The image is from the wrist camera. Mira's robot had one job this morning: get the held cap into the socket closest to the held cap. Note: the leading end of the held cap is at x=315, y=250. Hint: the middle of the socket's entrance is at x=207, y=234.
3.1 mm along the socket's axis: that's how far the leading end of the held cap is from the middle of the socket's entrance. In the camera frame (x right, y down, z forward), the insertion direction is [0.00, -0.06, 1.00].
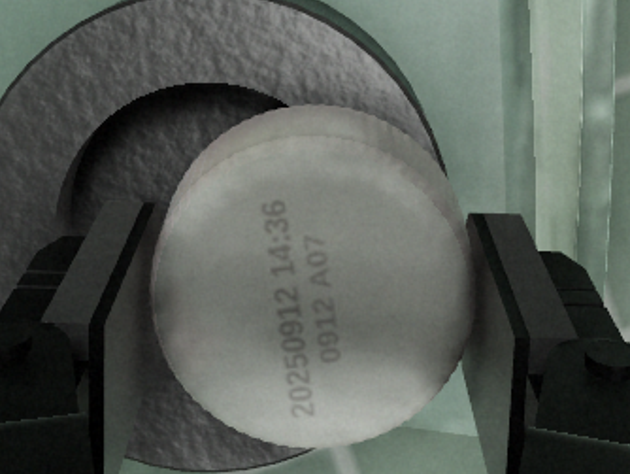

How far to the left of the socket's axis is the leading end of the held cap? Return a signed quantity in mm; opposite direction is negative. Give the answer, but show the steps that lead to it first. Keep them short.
Leading end at x=315, y=250, socket at x=207, y=234
Gap along the axis ≈ 3.1 mm
Pushed straight in, it lands at x=315, y=243
Its miss has a component of 107.5 px to the right
Scale that way ≈ 7.16 px/mm
Offset = 107.5 / 7.16 = 15.0 mm
So: -15.0
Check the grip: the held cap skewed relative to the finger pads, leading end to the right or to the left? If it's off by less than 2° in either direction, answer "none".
none
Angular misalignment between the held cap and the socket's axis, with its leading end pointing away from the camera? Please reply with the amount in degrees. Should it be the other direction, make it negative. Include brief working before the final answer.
If it were straight, the held cap would be seen about 18° from end-on
It's seen about 23° from end-on
Its rear end leans 23 - 18 = 5° further from the camera, so its leading end points nearer to the camera
So: -5
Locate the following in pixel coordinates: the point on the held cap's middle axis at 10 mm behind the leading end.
x=313, y=282
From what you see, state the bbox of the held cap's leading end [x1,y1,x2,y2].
[163, 103, 466, 391]
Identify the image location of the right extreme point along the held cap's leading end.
x=463, y=279
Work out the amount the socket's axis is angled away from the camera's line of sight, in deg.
18
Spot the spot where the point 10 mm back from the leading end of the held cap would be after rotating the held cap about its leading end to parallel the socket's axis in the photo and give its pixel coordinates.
x=313, y=275
